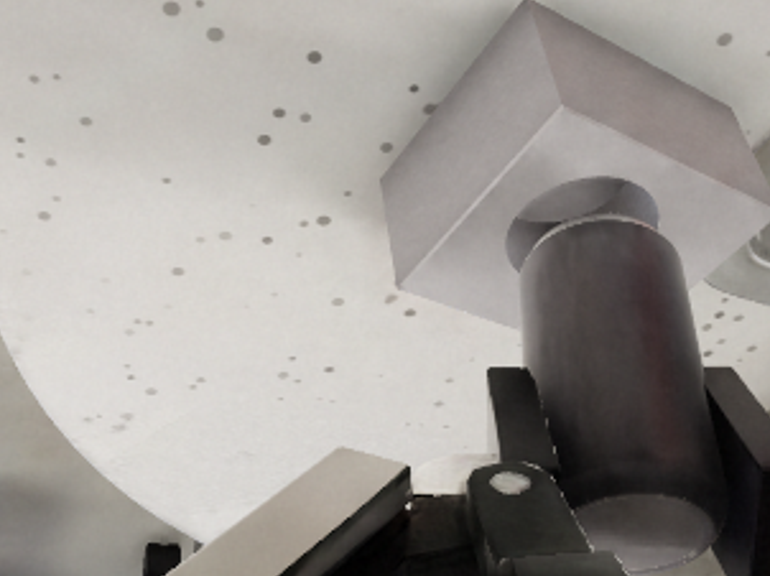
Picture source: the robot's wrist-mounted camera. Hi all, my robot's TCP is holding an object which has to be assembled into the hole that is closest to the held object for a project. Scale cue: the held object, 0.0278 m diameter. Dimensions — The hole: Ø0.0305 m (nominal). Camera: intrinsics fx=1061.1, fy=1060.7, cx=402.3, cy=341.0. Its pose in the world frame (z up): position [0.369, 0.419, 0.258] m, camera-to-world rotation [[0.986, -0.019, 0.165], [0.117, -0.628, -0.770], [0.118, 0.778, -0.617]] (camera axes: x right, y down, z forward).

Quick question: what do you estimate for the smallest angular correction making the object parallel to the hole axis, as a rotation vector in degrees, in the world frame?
[2, 9, 0]
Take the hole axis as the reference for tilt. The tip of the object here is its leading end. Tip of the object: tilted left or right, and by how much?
Right by 7°
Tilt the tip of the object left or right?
Left
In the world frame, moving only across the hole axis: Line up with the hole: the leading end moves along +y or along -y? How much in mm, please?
-y, 13.9 mm
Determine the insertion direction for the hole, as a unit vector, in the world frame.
[0.00, 0.00, -1.00]
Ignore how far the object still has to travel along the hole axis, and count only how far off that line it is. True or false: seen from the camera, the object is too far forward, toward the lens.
True
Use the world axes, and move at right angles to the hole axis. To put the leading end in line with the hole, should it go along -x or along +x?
+x
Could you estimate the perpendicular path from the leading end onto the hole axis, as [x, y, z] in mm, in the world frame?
[5.6, -13.9, 0.0]
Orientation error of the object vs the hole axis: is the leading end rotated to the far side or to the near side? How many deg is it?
far side, 6°
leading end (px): (597, 264)
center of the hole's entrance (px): (582, 234)
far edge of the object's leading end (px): (611, 310)
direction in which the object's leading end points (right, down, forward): [0.03, -0.75, 0.66]
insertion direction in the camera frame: [-0.12, -0.78, 0.62]
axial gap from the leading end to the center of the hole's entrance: 20.8 mm
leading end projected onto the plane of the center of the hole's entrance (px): (571, 181)
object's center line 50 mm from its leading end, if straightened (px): (677, 518)
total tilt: 9°
